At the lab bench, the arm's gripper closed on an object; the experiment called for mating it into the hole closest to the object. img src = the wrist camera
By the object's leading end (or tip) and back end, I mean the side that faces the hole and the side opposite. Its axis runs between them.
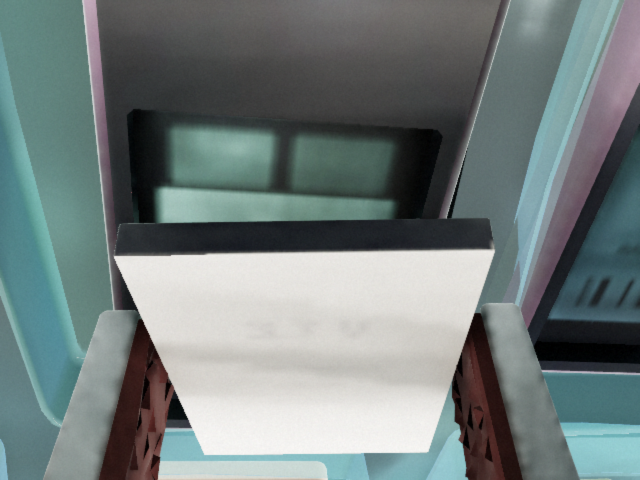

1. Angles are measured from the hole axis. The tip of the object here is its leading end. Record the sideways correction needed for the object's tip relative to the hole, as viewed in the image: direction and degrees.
Left, 3°
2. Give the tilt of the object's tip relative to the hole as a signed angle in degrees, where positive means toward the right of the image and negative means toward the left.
+3°
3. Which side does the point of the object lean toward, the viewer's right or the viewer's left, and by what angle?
The viewer's right, 3°
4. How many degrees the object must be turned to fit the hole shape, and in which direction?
8° clockwise
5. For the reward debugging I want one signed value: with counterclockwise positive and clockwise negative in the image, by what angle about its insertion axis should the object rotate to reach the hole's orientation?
-8°
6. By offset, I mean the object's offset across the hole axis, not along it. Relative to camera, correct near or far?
Far
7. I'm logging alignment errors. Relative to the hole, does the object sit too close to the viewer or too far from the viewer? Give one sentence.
It sits too close to the viewer.
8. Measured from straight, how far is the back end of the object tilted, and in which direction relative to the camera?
15°, away from the camera
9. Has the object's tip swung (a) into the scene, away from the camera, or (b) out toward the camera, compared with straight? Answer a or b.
b
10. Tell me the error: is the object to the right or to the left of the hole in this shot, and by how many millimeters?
To the right, 6.0 millimeters
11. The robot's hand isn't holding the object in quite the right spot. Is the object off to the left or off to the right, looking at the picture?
It's off to the right.
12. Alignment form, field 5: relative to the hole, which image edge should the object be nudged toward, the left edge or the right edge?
Left edge
